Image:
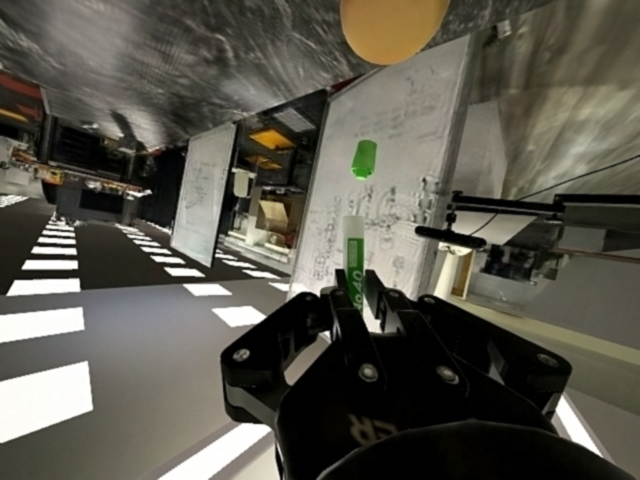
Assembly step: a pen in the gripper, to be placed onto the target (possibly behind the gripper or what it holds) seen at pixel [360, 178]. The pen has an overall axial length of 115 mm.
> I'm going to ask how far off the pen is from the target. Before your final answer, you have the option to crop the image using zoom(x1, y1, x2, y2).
zoom(310, 170, 410, 270)
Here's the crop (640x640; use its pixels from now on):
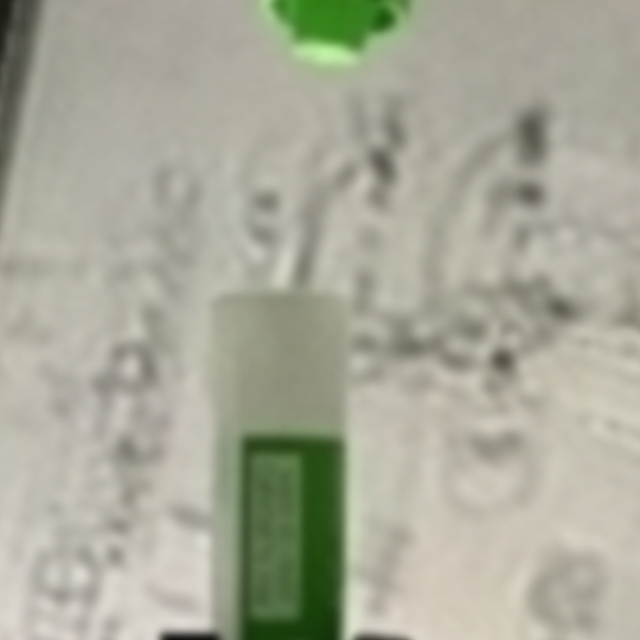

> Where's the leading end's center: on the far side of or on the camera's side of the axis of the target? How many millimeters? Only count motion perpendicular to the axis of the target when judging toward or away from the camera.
Unclear from this view: somewhere between 6.0 mm to the camera's side and 6.0 mm to the far side. A closer look or another angle would help.

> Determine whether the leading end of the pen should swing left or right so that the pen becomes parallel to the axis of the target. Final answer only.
right
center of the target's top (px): [324, 54]
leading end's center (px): [281, 301]
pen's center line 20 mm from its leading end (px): [279, 453]
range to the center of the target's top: 17.8 cm
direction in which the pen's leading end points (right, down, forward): [0.02, -1.00, 0.06]
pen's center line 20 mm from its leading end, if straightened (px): [250, 450]
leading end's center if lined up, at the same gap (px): [275, 298]
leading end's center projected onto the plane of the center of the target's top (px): [329, 60]
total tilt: 11.1 deg
